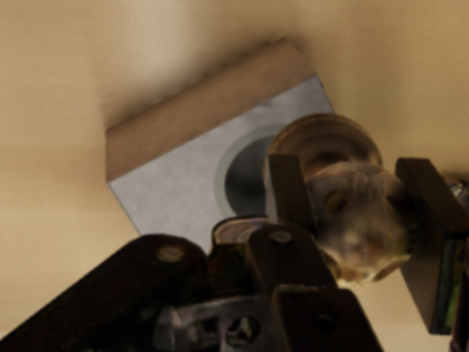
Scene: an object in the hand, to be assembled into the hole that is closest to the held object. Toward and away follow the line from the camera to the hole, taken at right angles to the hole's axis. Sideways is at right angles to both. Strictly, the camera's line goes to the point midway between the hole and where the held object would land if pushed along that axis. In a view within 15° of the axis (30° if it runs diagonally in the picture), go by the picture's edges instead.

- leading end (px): [321, 170]
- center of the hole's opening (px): [275, 182]
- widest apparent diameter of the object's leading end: 118 px
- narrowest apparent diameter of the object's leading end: 112 px
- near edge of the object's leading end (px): [294, 119]
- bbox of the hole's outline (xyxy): [224, 134, 326, 228]
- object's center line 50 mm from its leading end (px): [358, 231]
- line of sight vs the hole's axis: 29.0°
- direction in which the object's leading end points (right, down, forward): [0.04, -0.21, 0.98]
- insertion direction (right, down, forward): [-0.09, -0.39, 0.92]
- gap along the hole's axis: 26.1 mm
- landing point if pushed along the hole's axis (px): [298, 133]

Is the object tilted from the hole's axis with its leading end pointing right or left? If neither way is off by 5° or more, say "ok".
ok

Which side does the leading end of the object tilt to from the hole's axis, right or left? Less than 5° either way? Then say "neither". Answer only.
neither

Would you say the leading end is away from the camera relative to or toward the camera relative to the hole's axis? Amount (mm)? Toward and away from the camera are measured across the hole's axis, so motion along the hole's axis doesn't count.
toward, 11.2 mm

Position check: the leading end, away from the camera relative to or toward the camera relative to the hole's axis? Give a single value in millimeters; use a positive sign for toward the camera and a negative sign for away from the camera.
11.2

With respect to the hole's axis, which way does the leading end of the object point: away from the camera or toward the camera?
away

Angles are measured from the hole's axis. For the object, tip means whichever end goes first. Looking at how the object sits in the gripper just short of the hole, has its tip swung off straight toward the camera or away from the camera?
Its tip has swung 13.3° away from the camera.
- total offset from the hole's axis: 17.2 mm
